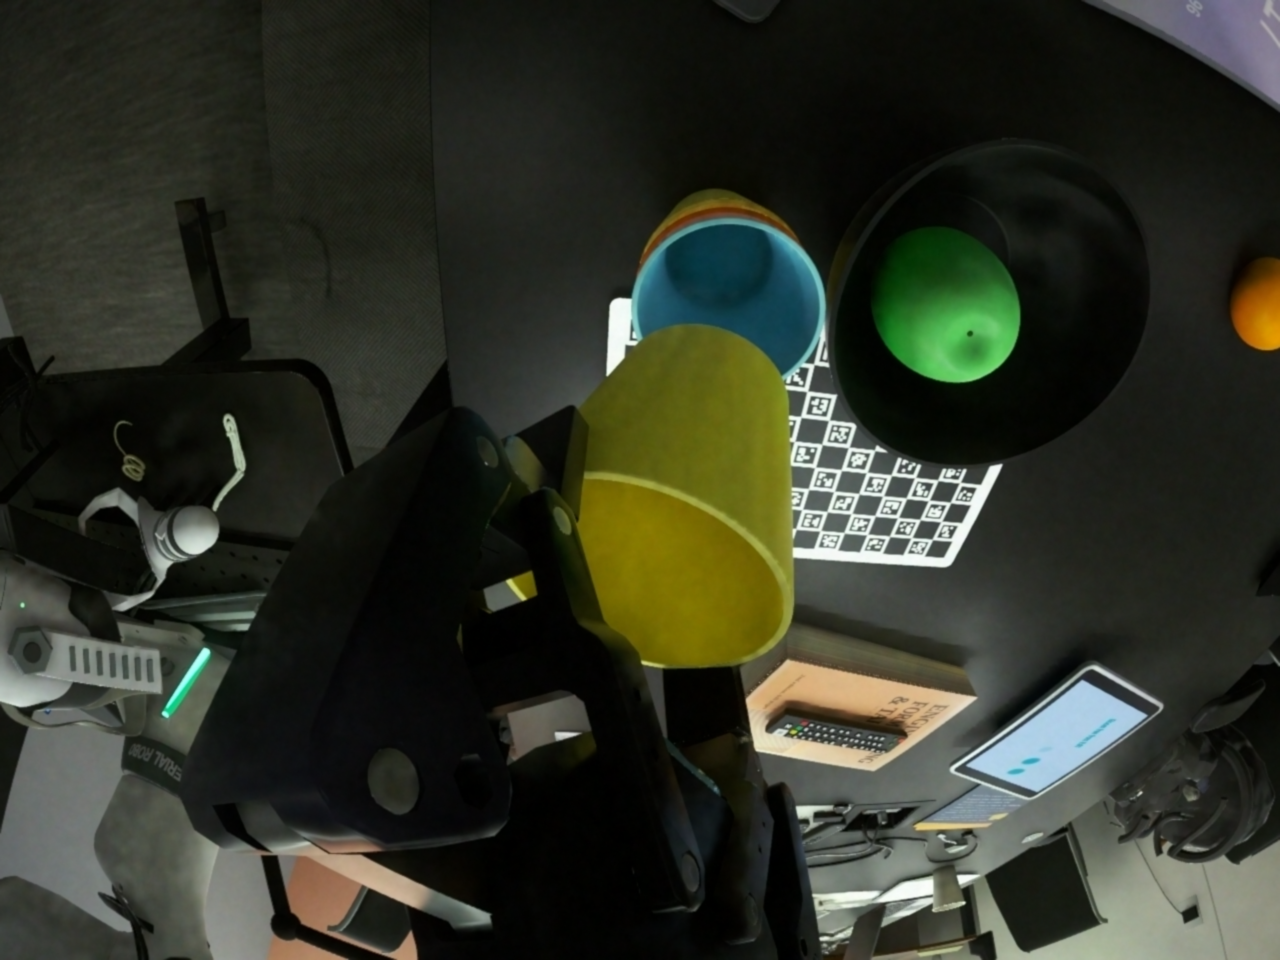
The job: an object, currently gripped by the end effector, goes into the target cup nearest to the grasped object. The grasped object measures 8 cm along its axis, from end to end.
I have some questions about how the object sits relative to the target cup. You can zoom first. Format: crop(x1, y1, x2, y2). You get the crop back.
crop(460, 70, 1080, 690)
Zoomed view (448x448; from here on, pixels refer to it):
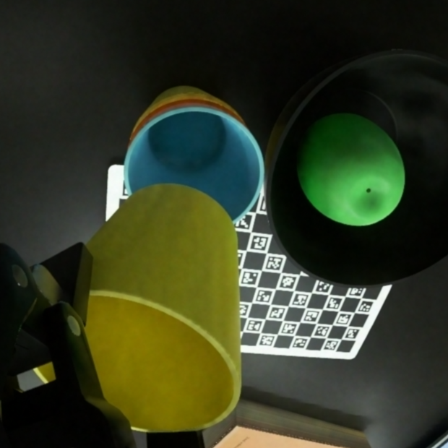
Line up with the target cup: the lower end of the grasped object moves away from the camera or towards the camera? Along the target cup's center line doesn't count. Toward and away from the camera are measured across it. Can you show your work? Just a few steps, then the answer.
Leading end at [175, 236], target cup at [194, 175]
Gap along the axis ≈ 47.6 mm
Pushed straight in, it lands at [173, 193]
Its miss has a component of 15.6 px away from the camera
Scale that way ≈ 1.64 px/mm
Offset = 15.6 / 1.64 = 9.5 mm
Answer: Towards
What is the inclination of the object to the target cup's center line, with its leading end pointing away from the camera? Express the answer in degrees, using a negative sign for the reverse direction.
-4
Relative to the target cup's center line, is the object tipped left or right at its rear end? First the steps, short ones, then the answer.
Leading end at [175, 236]
50 mm back along its center line: [148, 312]
If it were straight, that would be at [179, 304]
The difference has a component of 32.2 px left
At about 2.65 px/mm, that's 32.2 / 2.65 = 12.2 mm
Its rear end leans asin(12.2 / 50) = 14° that way, so its leading end points right
Answer: Left
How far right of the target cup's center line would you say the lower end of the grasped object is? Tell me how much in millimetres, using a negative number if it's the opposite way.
-13.0
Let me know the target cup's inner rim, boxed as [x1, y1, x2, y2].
[127, 111, 259, 232]
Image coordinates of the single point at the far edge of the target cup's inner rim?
[200, 232]
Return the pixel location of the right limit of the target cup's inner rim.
[260, 169]
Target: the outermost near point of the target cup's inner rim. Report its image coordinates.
[187, 111]
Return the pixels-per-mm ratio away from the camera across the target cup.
1.7
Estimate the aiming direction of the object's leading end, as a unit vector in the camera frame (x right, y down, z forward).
[0.29, -0.68, 0.68]
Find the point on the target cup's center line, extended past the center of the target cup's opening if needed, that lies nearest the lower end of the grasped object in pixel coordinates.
[201, 215]
